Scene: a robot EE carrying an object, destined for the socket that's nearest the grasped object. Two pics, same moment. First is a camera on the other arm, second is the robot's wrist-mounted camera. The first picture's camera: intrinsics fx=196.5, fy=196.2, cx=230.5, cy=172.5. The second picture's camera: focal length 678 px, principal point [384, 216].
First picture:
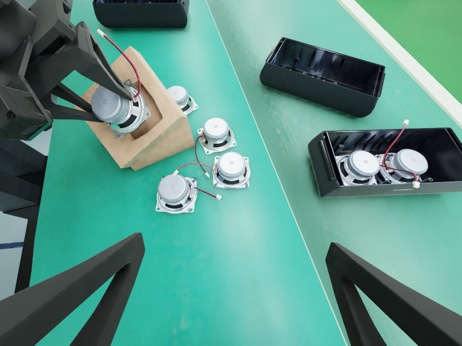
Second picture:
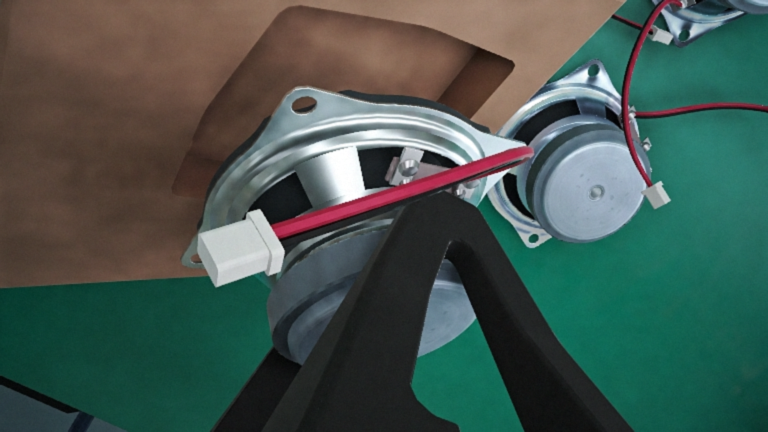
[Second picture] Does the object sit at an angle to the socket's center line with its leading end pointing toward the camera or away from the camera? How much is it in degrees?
Away, 6 deg

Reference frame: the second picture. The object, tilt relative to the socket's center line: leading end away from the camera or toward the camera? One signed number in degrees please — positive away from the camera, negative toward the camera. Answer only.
+6

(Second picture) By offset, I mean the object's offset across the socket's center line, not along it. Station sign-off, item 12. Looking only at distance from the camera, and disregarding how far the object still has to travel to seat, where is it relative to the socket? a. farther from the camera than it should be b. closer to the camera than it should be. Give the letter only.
a

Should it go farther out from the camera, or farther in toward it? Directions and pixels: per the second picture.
Farther in toward the camera, 1 mm.

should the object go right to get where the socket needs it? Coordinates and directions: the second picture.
yes

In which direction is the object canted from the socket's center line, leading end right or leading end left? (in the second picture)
Right

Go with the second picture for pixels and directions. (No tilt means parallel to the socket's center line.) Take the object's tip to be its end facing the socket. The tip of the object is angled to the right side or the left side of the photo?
It is angled to the right side.
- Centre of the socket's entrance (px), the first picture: [135, 111]
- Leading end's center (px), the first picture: [125, 109]
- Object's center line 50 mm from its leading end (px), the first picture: [94, 97]
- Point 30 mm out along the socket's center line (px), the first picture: [121, 108]
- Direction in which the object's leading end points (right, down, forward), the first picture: [0.17, -0.03, 0.99]
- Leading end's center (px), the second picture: [350, 195]
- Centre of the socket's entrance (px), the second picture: [342, 129]
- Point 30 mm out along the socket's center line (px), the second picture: [379, 236]
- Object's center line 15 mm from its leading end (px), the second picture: [365, 249]
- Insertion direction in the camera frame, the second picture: [-0.30, -0.85, 0.43]
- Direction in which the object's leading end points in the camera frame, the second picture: [-0.25, -0.82, 0.52]
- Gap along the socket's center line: 1.7 cm
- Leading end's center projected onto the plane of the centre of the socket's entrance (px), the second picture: [329, 136]
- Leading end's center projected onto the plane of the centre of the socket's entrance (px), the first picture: [132, 111]

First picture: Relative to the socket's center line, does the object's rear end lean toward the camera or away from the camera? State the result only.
Away

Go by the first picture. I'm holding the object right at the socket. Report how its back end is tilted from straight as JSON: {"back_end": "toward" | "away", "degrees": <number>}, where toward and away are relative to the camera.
{"back_end": "away", "degrees": 2}

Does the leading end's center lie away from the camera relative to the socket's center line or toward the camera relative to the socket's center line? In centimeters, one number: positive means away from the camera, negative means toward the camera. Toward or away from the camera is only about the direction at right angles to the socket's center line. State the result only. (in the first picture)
+0.3

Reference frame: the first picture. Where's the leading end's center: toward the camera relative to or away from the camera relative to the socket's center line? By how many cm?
Away, 0.3 cm
